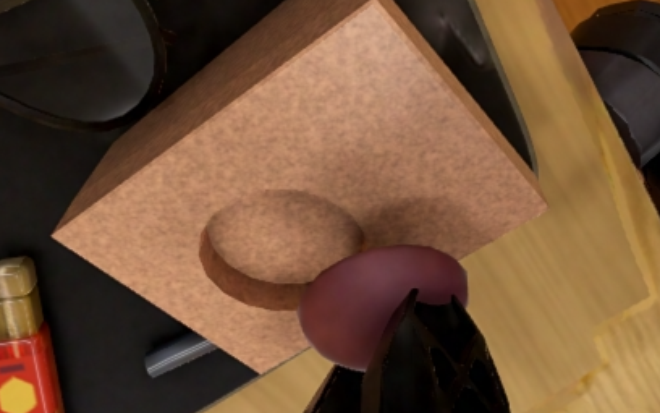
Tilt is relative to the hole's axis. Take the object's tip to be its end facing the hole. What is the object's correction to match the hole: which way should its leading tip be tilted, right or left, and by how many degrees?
Right, 9 degrees
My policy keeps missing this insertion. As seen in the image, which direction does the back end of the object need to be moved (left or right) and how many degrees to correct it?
Left, 9 degrees
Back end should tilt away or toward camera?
toward
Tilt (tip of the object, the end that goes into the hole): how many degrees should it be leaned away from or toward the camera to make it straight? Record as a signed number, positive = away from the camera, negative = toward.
12°
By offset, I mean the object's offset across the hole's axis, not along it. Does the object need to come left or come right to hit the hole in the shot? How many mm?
Left, 25 mm
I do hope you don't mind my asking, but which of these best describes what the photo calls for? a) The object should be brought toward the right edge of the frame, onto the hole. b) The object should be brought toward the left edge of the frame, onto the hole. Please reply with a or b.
b
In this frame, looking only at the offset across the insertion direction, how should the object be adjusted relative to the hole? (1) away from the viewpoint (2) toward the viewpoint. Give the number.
1
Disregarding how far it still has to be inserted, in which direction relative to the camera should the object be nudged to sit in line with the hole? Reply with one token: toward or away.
away
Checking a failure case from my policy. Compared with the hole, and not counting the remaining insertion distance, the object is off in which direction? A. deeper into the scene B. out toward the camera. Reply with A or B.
B
